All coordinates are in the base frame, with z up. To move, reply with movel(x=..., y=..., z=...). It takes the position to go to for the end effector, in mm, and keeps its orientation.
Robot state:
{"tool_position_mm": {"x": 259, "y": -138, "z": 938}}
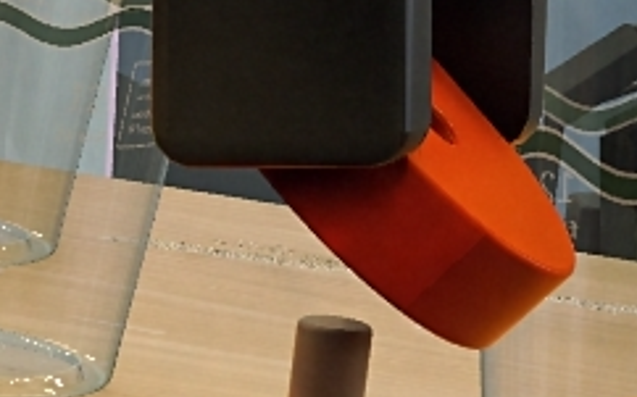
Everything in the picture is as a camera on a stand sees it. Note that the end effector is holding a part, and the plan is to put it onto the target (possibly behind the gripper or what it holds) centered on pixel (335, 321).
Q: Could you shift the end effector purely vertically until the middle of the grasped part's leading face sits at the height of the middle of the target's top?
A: movel(x=259, y=-138, z=925)

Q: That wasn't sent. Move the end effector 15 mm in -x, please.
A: movel(x=244, y=-138, z=938)
